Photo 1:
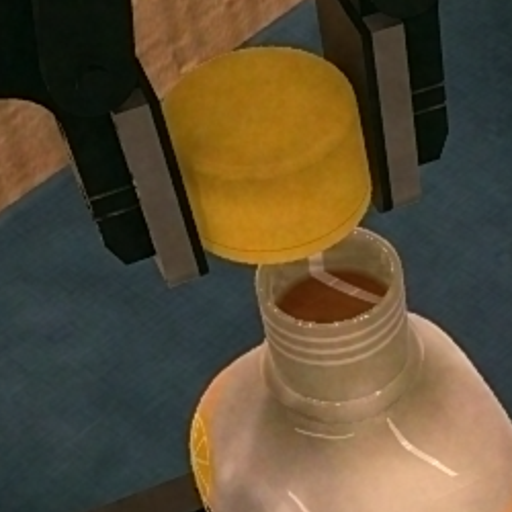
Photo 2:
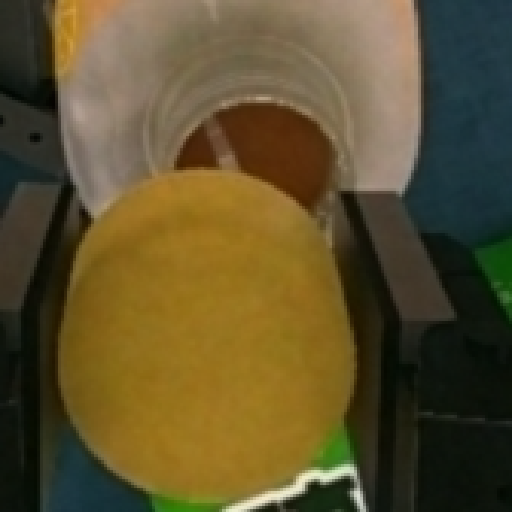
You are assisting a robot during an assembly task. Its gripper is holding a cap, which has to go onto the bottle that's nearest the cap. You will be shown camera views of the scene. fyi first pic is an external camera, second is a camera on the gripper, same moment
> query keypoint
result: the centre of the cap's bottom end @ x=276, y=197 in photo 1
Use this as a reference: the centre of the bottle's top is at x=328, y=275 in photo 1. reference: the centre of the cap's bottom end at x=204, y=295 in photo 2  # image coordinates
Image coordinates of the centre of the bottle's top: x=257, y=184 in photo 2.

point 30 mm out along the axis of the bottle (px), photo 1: x=308, y=144
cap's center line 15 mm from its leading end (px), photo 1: x=260, y=124
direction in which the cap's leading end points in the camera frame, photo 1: [0.03, 0.60, 0.80]
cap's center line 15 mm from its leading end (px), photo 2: x=205, y=355
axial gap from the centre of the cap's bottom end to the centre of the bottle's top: 25.2 mm
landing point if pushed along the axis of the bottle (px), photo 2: x=198, y=213
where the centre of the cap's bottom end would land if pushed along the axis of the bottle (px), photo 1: x=295, y=304
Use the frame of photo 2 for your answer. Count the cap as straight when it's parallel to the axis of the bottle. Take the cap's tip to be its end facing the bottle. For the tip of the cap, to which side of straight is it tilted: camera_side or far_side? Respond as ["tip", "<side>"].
["tip", "far_side"]
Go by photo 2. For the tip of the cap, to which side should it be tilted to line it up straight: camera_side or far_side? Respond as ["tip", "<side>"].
["tip", "camera_side"]
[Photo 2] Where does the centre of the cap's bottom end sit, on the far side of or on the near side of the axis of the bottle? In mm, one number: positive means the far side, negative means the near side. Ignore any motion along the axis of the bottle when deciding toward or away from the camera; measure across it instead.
2.9
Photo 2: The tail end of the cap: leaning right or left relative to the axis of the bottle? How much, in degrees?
left, 1°
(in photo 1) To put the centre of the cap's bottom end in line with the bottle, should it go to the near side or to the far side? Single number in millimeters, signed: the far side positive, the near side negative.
5.8
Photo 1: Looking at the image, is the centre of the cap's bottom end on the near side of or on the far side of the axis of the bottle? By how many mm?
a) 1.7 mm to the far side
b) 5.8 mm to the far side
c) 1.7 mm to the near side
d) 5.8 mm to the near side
d
